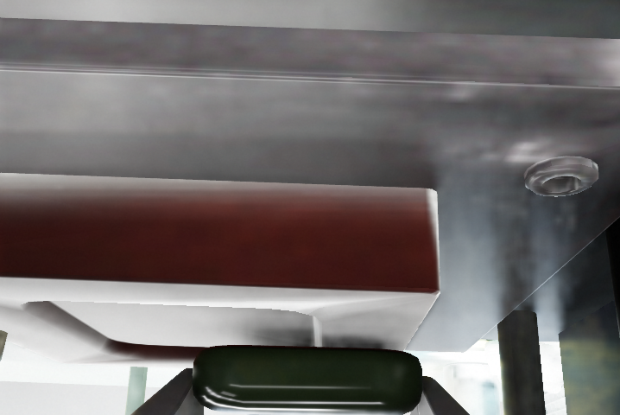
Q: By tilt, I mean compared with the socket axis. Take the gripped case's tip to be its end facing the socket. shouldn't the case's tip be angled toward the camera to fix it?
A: no
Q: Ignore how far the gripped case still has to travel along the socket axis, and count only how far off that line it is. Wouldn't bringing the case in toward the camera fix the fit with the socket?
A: Yes
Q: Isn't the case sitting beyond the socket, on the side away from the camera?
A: Yes
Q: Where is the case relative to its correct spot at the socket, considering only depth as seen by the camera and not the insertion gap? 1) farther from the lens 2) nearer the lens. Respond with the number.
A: 1
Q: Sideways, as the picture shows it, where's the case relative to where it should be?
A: Too far right
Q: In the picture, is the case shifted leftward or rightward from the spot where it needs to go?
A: It's shifted rightward.
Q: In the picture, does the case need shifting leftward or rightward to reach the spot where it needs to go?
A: It needs shifting leftward.
